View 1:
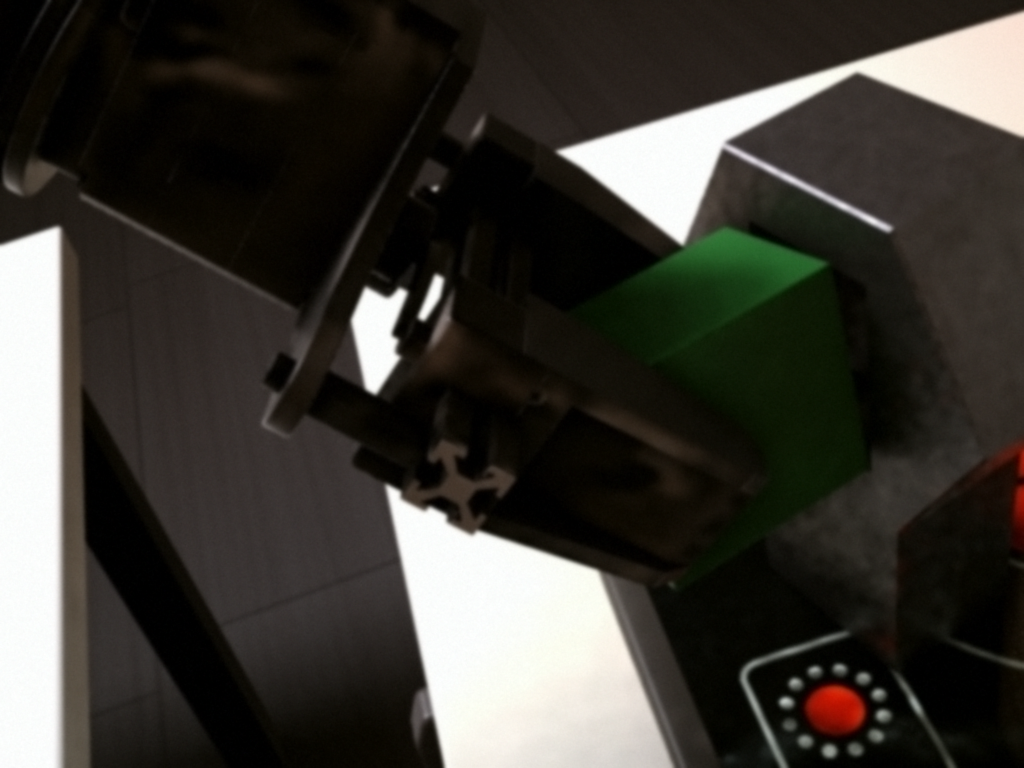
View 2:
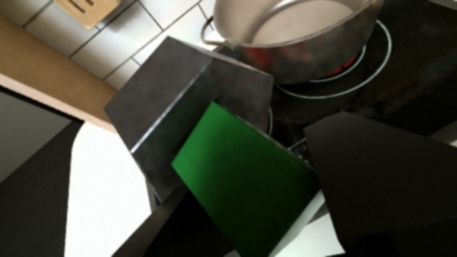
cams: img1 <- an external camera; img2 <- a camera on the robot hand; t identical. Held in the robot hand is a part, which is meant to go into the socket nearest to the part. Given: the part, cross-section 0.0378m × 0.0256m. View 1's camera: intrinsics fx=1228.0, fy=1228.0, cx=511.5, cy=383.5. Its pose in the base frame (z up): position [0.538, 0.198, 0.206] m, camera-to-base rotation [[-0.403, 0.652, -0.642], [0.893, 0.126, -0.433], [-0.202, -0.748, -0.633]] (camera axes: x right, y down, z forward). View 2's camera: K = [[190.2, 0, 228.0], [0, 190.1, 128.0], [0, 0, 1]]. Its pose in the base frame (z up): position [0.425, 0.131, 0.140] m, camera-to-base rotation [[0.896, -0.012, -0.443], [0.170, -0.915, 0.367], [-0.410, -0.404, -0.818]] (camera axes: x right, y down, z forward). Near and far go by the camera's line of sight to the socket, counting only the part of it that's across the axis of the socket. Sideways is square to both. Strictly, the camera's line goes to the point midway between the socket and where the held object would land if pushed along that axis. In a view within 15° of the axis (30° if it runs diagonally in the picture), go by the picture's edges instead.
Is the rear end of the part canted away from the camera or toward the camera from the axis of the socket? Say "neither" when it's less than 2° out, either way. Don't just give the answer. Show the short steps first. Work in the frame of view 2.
If it were straight, the part would be seen about 57° from end-on
It's seen about 56° from end-on
Its rear end leans 57 - 56 = 1° toward the camera, so its leading end points away from the camera
=> neither
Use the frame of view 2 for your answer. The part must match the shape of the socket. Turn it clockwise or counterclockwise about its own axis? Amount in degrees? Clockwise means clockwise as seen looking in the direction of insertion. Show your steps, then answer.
Across its leading end, its midline runs from [205, 168] to [240, 117]
Matched to the socket, that would run from [202, 168] to [243, 119]
So it's rolled about 11° counterclockwise
=> 11° clockwise
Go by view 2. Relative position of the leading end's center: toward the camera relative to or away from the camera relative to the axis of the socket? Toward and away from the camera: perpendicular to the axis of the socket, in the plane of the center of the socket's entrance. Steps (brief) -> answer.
View 2: leading end at [222, 143], socket at [221, 141]
View 1: leading end at [798, 346], socket at [810, 348]
Let g be the gap along the axis, d the offset away from view 2's camera, and s the offset downward in view 2
s ≈ 0.1 mm
In view 2 it looks 1.0 mm out along the axis: 0.83 g + 0.56 d = 1.0
In view 1 it looks -1.3 mm across the axis (down is positive): 0.66 d - 0.75 s = -1.3
Solving: g = 2.5 mm, d = -1.9 mm
=> toward
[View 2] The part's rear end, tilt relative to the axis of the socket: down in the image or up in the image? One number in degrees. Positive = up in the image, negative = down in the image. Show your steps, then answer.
Leading end at [222, 143]
30 mm back along its center line: [282, 196]
If it were straight, that would be at [283, 195]
The difference has a component of 1.0 px down in the image
At about 3.19 px/mm, that's 1.0 / 3.19 = 0.3 mm
Its rear end leans asin(0.3 / 30) = 1° that way, so its leading end points up in the image
=> -1
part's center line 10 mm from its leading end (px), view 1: [749, 374]
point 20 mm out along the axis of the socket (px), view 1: [714, 406]
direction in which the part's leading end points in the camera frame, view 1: [0.84, -0.46, 0.29]
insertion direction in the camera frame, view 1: [0.83, -0.47, 0.29]
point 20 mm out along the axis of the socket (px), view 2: [255, 171]
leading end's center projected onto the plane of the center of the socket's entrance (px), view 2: [219, 140]
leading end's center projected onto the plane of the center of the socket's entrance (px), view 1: [810, 339]
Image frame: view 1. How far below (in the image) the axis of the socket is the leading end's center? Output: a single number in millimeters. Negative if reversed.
-1.3
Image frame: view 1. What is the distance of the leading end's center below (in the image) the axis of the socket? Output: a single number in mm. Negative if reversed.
-1.3
